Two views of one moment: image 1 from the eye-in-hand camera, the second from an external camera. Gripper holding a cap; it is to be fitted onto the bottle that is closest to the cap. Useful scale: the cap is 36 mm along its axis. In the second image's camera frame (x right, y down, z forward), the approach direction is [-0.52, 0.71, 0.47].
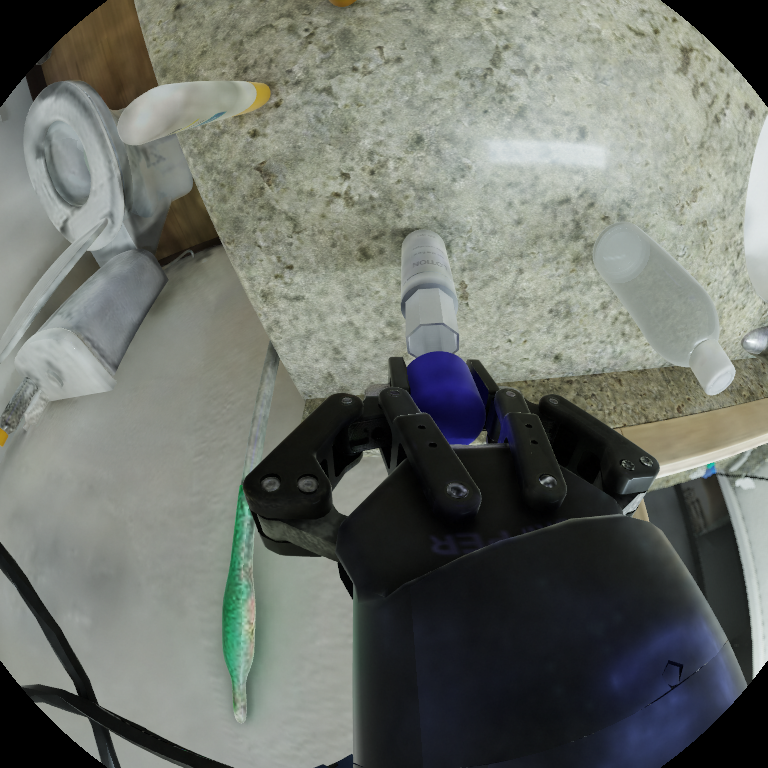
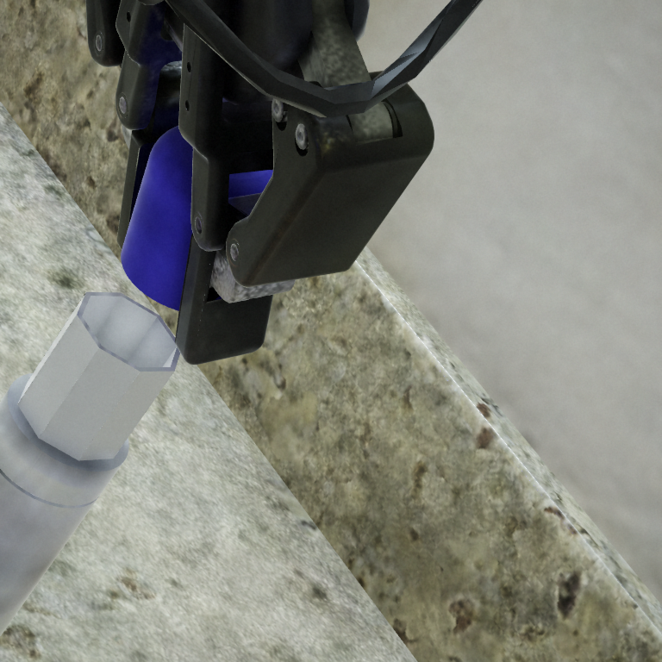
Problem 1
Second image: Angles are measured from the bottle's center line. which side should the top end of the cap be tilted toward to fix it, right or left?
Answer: right

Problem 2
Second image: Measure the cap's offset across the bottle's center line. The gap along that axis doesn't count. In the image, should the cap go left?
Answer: Yes

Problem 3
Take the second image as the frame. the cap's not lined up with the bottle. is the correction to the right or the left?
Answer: to the left

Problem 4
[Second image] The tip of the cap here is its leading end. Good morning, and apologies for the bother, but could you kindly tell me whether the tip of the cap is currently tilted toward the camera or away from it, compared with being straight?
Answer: Away

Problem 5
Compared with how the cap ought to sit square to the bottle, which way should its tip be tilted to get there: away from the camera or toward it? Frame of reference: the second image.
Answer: Toward it

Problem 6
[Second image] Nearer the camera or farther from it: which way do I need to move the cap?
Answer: Nearer the camera.

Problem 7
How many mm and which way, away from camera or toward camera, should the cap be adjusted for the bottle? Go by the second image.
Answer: 5.8 mm toward the camera.
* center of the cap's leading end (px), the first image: [436, 382]
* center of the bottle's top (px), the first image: [432, 343]
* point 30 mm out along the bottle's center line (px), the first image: [436, 386]
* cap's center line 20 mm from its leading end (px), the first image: [442, 406]
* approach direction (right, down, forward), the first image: [0.04, -0.76, 0.65]
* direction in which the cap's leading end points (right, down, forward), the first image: [-0.02, -0.56, 0.83]
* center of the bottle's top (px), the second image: [130, 331]
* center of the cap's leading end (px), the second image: [191, 269]
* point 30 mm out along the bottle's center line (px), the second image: [188, 243]
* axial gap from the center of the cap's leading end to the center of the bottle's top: 2.14 cm
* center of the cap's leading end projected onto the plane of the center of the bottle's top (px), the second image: [150, 330]
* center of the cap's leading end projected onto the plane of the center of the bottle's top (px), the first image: [433, 353]
